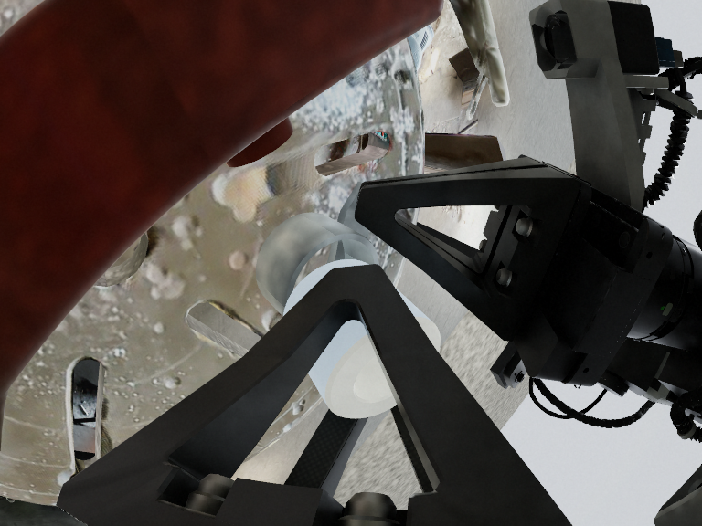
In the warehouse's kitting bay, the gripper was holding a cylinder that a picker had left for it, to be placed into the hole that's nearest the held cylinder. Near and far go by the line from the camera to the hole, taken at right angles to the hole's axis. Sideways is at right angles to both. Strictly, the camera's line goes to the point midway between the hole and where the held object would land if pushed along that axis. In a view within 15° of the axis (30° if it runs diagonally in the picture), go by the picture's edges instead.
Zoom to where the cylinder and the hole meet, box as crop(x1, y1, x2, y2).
crop(210, 130, 470, 390)
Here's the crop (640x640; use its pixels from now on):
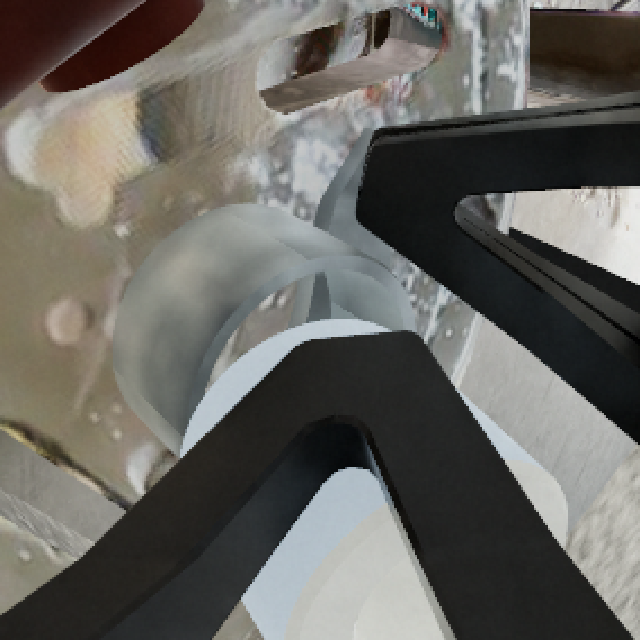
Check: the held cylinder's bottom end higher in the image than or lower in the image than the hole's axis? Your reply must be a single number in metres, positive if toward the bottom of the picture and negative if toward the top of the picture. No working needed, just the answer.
0.0054
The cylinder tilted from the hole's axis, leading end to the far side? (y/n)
Yes
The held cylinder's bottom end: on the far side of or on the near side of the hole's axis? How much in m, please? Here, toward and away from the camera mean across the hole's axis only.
Near side, 0.0059 m
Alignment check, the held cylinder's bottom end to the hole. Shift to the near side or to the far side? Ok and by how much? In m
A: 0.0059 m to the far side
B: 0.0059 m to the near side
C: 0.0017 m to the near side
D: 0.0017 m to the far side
A
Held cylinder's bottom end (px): [304, 434]
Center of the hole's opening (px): [310, 387]
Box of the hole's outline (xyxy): [201, 270, 405, 495]
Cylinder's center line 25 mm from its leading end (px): [405, 559]
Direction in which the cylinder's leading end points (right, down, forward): [-0.47, -0.46, 0.76]
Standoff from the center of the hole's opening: 0.0096 m
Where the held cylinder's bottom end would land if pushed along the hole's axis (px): [262, 400]
